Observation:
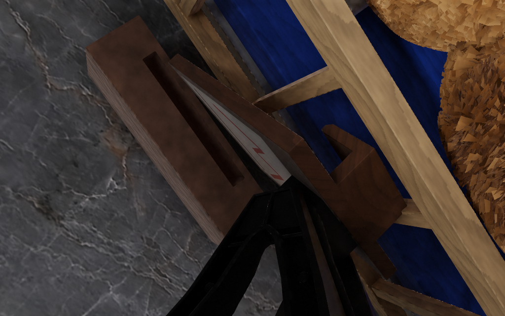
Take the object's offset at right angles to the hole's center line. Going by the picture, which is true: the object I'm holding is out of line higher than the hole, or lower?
lower
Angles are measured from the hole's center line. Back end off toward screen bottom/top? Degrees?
Toward screen bottom, 26.1°
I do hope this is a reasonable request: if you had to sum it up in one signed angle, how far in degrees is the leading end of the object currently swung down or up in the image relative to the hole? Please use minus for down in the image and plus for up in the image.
+26.1°
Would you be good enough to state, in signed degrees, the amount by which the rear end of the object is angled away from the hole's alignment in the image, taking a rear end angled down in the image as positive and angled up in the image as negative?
+26.1°
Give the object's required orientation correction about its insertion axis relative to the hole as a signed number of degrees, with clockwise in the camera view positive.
11.2°
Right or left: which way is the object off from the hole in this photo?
It's off to the right.
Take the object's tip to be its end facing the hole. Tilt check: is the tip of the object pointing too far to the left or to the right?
left
